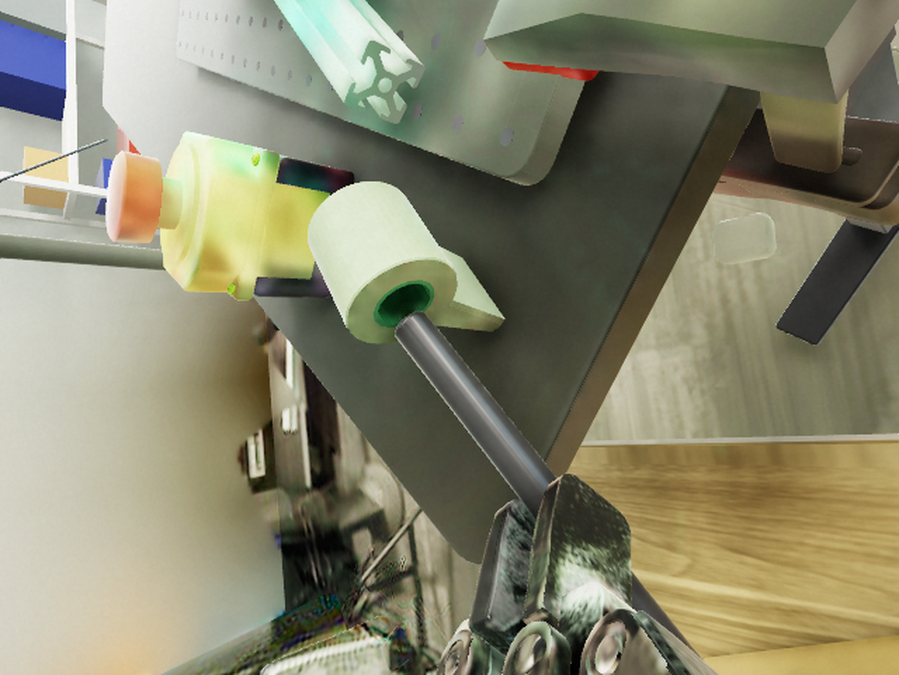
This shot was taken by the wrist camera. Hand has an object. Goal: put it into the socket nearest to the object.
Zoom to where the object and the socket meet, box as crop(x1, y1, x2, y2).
crop(340, 230, 540, 430)
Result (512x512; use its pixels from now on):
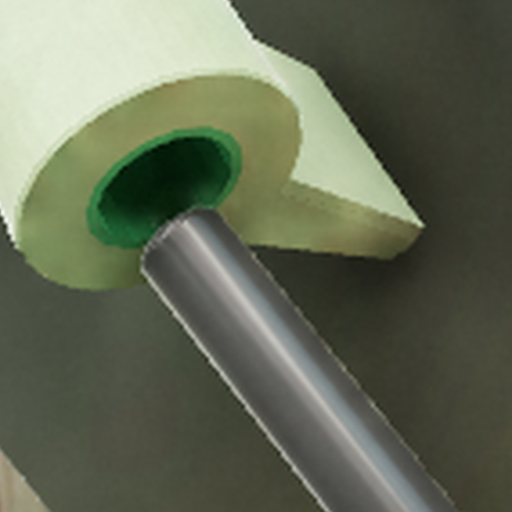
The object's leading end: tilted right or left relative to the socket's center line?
left
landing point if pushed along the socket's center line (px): [164, 215]
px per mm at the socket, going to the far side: 5.1
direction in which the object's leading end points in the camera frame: [-0.61, -0.75, 0.25]
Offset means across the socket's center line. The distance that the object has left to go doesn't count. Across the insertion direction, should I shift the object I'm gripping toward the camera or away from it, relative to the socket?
I should shift it toward the camera.
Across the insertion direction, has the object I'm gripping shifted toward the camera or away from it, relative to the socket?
It has shifted away from the camera.
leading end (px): [173, 231]
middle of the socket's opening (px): [166, 190]
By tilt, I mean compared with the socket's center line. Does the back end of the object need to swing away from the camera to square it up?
No
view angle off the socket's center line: 55 deg
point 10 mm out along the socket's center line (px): [203, 256]
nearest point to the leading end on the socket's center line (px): [175, 207]
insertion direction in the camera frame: [-0.45, -0.75, 0.48]
